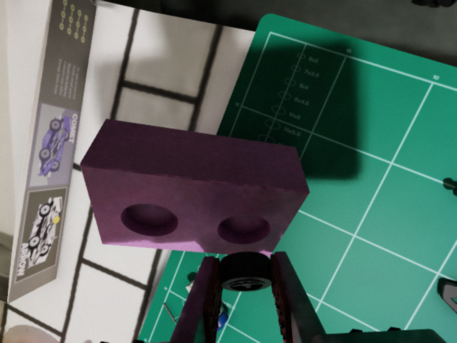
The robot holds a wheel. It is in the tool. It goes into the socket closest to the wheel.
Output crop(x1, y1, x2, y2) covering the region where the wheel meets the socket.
crop(190, 170, 320, 300)
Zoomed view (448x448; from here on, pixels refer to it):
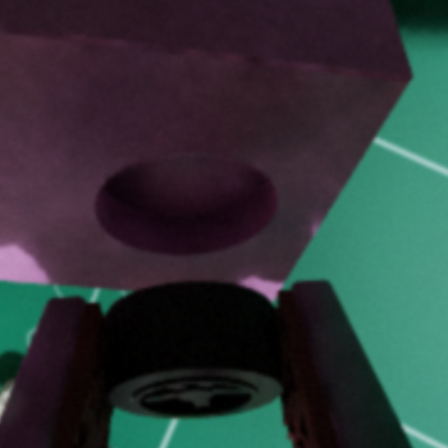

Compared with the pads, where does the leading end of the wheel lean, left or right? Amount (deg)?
0°

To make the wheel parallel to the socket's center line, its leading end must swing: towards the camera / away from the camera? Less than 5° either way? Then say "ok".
Away

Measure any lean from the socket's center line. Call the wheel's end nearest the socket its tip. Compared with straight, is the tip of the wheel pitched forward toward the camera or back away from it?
The tip is pitched forward toward the camera.

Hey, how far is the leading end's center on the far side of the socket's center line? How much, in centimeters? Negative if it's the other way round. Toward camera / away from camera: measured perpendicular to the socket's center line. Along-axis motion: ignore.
0.69

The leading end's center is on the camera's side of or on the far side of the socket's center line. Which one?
Far side

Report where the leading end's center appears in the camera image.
(189, 312)

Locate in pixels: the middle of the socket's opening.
(186, 207)

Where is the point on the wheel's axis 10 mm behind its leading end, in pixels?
(194, 387)

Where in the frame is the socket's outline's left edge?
(94, 212)

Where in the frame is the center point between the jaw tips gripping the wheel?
(192, 351)

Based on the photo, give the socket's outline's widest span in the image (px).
183 px

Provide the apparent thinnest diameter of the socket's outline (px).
102 px

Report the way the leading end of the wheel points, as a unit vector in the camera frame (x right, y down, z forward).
[-0.03, -0.78, 0.63]

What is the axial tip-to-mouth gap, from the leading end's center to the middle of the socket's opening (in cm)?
1.26 cm

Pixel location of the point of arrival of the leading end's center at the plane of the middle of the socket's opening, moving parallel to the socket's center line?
(184, 233)
